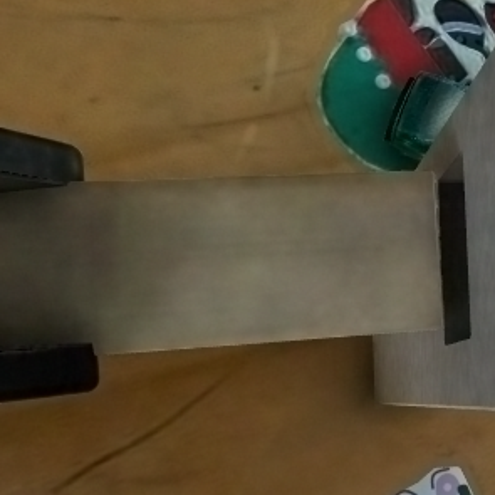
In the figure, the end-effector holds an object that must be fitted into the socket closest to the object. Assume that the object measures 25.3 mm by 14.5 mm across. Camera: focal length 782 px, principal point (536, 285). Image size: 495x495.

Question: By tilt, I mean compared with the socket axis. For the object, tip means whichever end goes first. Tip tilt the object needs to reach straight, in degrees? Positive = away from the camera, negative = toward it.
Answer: +7°
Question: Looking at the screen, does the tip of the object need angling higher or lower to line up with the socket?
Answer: Lower
